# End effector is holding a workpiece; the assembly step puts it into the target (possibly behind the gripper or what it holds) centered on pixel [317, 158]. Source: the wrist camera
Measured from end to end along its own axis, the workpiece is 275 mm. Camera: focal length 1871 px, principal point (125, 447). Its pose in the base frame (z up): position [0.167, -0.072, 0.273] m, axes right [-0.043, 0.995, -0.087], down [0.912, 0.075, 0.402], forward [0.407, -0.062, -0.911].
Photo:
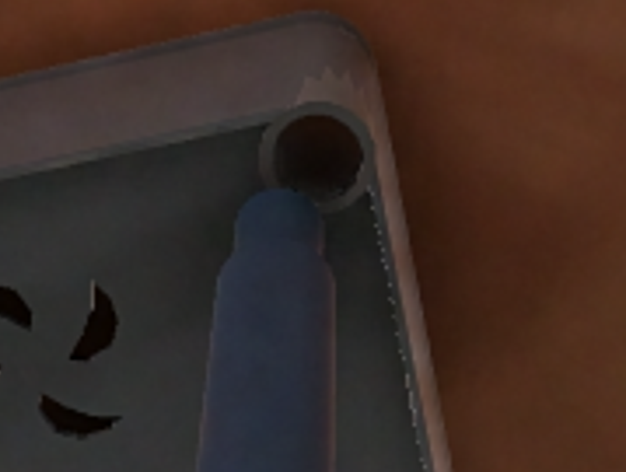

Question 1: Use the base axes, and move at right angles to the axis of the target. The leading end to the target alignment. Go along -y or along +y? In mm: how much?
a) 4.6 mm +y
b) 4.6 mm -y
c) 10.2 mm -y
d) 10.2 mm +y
a
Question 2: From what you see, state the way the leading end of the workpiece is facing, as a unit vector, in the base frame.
[-0.18, 0.00, -0.98]
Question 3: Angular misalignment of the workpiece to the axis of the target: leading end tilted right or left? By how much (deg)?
1° right
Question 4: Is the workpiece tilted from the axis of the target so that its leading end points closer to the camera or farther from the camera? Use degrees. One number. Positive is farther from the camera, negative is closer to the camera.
-10
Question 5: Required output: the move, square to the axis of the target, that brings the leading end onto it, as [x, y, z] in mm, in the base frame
[-9.7, 4.6, 0.0]
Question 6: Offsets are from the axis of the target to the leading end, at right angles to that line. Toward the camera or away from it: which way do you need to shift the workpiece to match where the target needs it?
Toward
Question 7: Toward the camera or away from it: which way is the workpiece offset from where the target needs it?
Away
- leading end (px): (279, 228)
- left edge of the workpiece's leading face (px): (235, 227)
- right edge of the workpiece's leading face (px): (323, 228)
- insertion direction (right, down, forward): [0.09, -0.40, 0.91]
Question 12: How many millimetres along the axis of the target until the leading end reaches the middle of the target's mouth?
Hard to tell from nearly end-on: probably 0 to 14 mm. A look from the side would settle it.
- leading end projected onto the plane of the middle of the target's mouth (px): (279, 222)
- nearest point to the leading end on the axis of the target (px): (317, 164)
